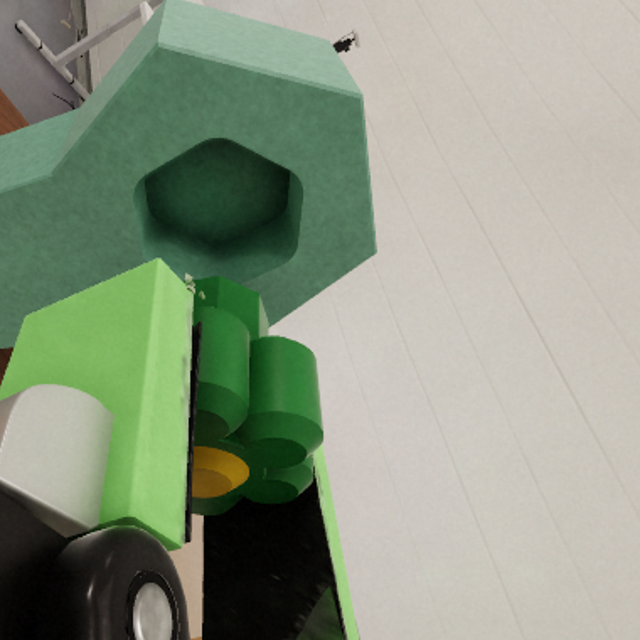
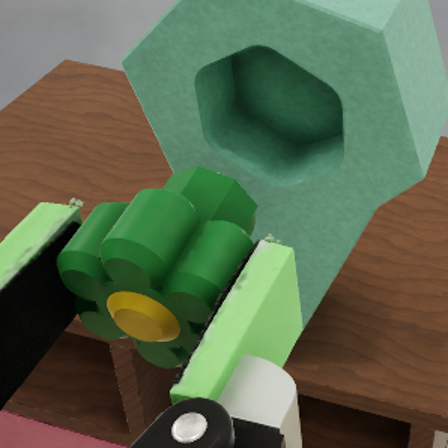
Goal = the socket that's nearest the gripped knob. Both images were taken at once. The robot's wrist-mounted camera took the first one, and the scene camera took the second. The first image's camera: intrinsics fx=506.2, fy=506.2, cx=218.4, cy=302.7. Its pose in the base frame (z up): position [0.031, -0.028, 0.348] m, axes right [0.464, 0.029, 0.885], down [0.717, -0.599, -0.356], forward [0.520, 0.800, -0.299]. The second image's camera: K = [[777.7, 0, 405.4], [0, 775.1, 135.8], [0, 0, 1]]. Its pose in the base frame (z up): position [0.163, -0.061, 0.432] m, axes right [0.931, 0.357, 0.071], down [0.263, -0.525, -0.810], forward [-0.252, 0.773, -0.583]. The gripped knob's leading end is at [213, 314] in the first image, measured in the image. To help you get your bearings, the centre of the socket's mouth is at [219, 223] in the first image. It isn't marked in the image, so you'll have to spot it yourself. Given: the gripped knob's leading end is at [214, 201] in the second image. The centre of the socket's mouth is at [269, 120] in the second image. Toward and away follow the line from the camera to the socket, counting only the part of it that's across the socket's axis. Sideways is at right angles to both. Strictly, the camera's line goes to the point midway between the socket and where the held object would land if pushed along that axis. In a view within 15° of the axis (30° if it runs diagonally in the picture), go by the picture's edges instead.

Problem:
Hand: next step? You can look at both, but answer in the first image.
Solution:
Swing the gripped knob's back end 5 deg right and 3 deg closer to the camera, pivoting on its leading end. Shift the gripped knob 1.9 mm right. Then guide it straight in.
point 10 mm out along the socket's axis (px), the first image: [220, 248]
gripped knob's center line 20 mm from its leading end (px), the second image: [172, 269]
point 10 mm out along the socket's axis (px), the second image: [253, 142]
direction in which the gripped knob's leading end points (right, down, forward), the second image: [0.24, -0.63, 0.74]
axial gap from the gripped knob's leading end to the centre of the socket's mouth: 30.9 mm
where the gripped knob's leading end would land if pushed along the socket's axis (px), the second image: [268, 126]
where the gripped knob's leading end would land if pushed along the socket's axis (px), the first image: [211, 225]

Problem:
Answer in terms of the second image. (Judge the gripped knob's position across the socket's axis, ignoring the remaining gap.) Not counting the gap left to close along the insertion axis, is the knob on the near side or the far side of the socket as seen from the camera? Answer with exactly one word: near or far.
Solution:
far

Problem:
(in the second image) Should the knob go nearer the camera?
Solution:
Yes
